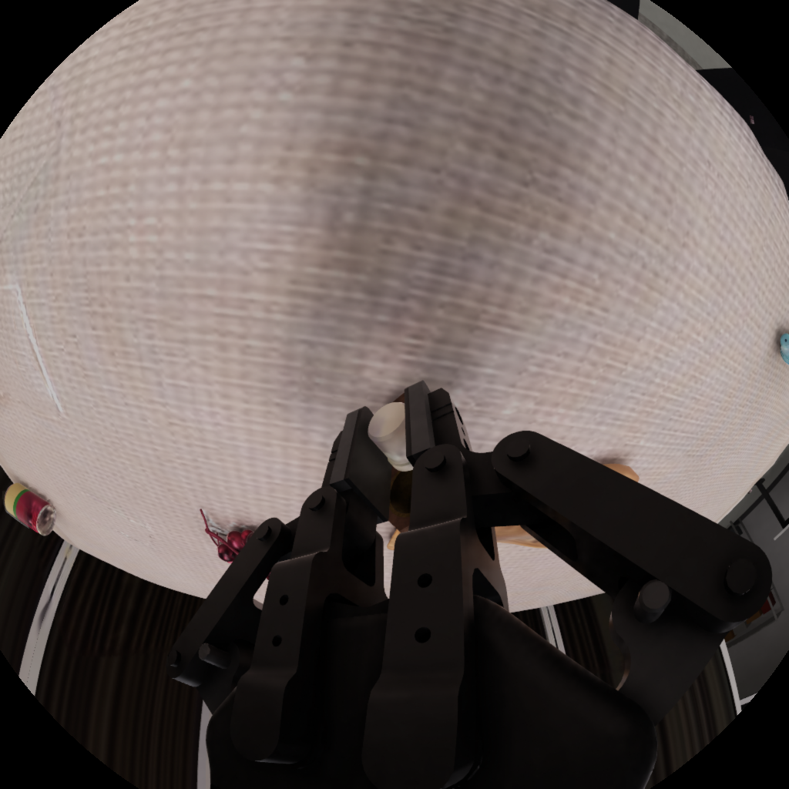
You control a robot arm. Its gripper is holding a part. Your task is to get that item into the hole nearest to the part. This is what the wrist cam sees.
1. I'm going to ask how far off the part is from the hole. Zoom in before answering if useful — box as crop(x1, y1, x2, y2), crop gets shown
crop(360, 370, 540, 550)
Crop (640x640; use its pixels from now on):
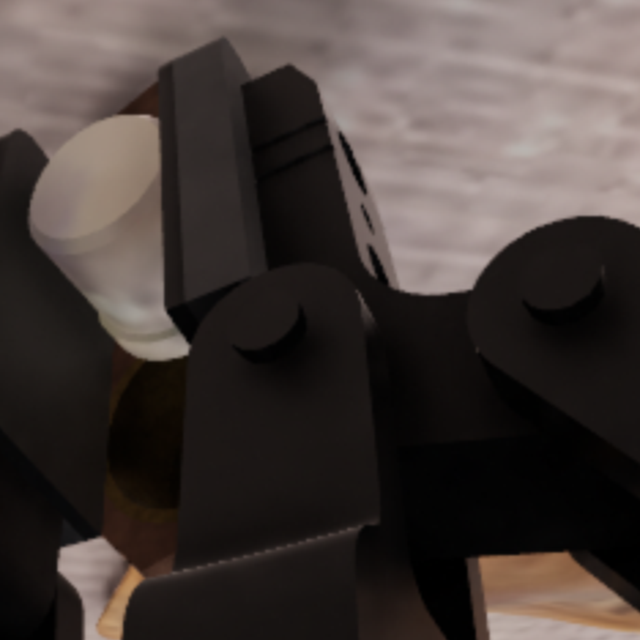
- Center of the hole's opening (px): (182, 416)
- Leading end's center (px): (185, 289)
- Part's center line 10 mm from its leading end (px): (139, 229)
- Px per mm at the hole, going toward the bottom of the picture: 9.1
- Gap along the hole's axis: 11.7 mm
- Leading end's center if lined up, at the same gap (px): (111, 369)
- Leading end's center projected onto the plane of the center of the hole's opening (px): (252, 341)

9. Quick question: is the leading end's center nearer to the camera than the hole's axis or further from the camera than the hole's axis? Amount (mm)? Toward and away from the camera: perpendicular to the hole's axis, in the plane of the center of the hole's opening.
2.0 mm nearer

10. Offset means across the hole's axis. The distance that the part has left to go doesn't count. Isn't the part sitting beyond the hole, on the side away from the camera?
No

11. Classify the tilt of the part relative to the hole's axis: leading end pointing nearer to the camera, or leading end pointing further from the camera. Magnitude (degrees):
7.3° further

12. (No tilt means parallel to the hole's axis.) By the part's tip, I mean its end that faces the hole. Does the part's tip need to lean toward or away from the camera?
It needs to lean toward the camera.
